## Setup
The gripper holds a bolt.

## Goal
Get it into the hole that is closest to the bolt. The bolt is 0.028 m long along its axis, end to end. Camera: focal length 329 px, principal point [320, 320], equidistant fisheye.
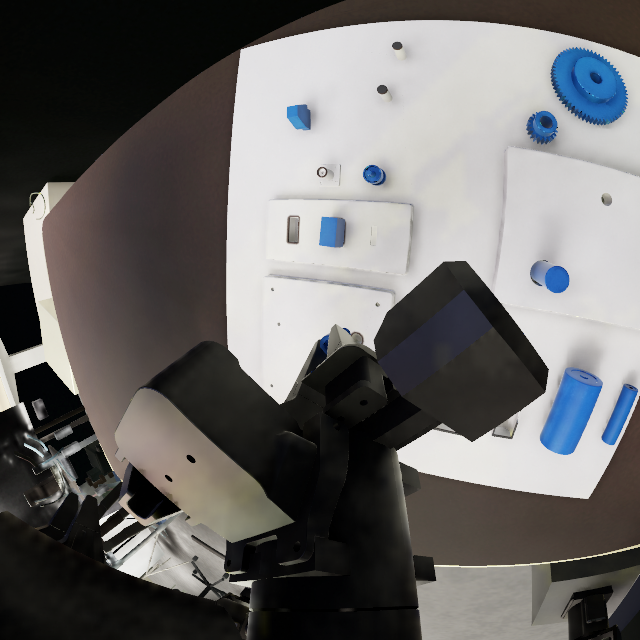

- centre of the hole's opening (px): [356, 339]
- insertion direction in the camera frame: [0.41, -0.24, 0.88]
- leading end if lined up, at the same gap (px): [343, 352]
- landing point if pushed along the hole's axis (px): [358, 322]
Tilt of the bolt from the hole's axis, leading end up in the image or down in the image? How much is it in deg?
Can't tell exactly from this view: probably between 9° up and 43° down. I'd look again from closer, or from another side.
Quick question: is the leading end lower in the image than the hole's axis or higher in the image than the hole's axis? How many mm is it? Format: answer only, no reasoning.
higher, 14.0 mm
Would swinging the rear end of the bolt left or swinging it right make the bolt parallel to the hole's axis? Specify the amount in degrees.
Hard to tell from this view: probably between 7° left and 45° right. A closer look or another angle would help.
